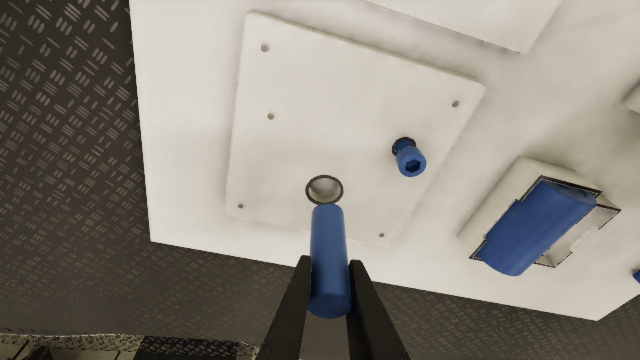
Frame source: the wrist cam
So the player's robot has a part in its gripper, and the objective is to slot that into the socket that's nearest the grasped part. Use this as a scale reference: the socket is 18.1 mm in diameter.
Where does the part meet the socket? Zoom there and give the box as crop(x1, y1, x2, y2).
crop(220, 90, 460, 330)
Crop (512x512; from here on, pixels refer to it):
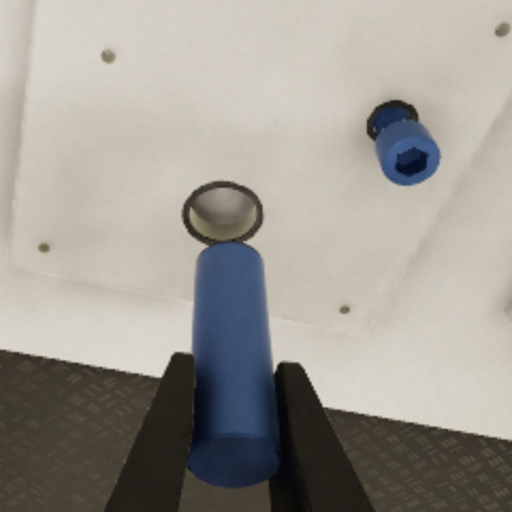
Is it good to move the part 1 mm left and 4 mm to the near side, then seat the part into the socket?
Not yet. That move goes the wrong way. Shift the part 1 mm left and 4 mm to the far side. Then slide it straight in.
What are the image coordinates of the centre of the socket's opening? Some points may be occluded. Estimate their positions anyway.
x=223, y=215
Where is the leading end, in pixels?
x=229, y=266
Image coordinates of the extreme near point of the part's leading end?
x=229, y=239
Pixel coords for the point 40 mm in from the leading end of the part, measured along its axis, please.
x=232, y=417
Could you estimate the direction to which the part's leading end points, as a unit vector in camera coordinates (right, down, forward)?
[0.01, -0.57, 0.82]
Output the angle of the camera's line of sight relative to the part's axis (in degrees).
42°
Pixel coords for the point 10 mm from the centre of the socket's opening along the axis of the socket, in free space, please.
x=223, y=239
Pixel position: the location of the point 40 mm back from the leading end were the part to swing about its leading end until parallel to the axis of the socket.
x=234, y=417
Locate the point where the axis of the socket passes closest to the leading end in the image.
x=224, y=278
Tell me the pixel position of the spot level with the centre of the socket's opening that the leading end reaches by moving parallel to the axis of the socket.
x=227, y=204
